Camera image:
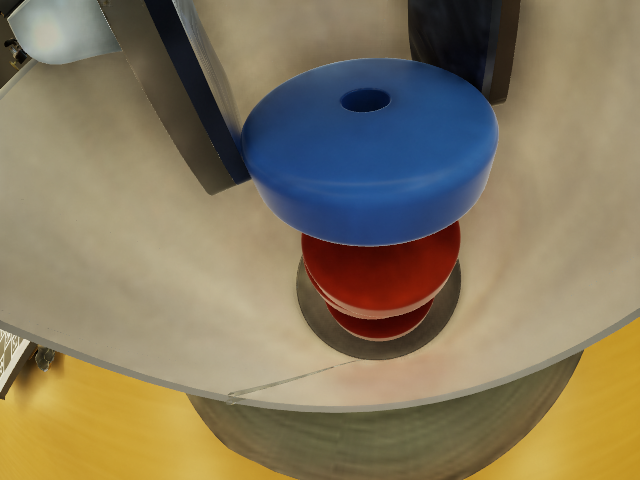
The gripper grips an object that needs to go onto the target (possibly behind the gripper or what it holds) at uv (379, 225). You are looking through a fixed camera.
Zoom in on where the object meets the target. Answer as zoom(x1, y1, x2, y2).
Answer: zoom(180, 50, 570, 440)
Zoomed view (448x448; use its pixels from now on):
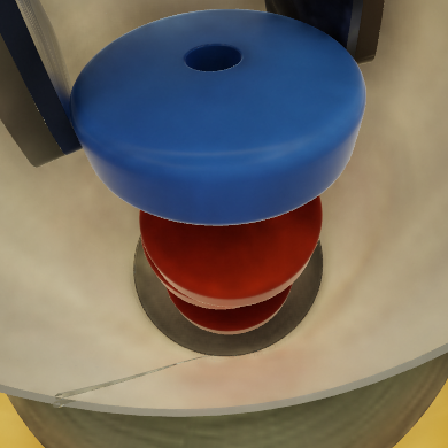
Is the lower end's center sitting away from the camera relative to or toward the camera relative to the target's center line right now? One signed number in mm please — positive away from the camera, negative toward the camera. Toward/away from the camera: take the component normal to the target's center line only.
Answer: 0
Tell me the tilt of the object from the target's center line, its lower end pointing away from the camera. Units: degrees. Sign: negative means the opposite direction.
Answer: -6.2
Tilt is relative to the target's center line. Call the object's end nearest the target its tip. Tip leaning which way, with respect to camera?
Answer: Toward the camera.
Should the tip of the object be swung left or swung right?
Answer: It should be swung right.
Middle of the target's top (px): [229, 201]
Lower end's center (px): [219, 118]
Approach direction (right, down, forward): [0.23, 0.47, 0.86]
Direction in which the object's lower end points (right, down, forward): [0.19, 0.56, 0.81]
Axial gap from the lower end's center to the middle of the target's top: 22 mm
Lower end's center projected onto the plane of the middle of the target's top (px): [228, 199]
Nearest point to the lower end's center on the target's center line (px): [220, 120]
